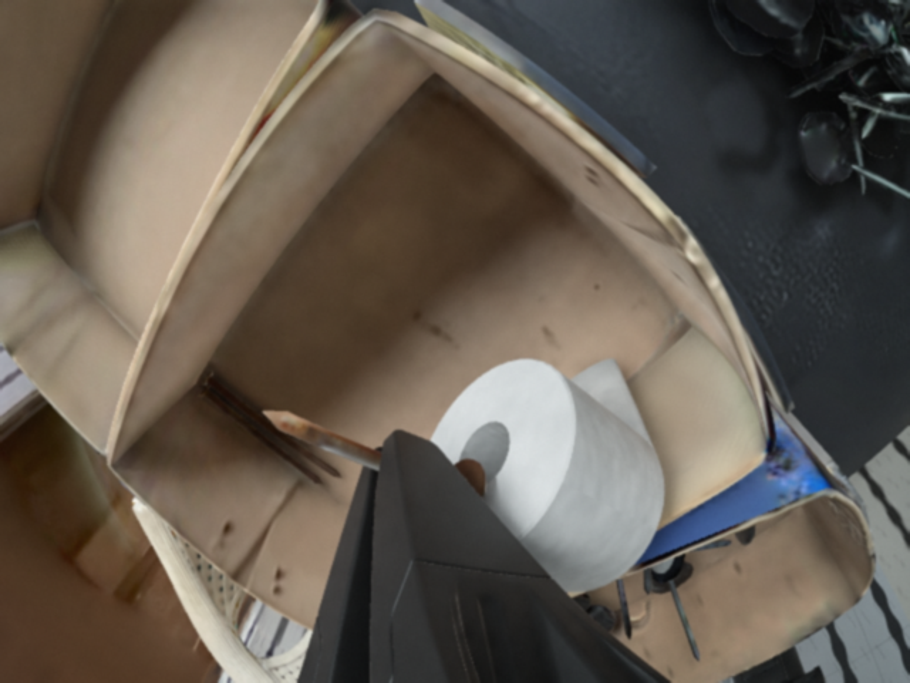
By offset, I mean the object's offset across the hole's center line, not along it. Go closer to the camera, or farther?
Farther.

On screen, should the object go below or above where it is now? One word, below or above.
above

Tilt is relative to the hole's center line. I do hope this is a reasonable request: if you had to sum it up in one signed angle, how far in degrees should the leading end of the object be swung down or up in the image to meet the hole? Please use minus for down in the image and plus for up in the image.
-3.7°
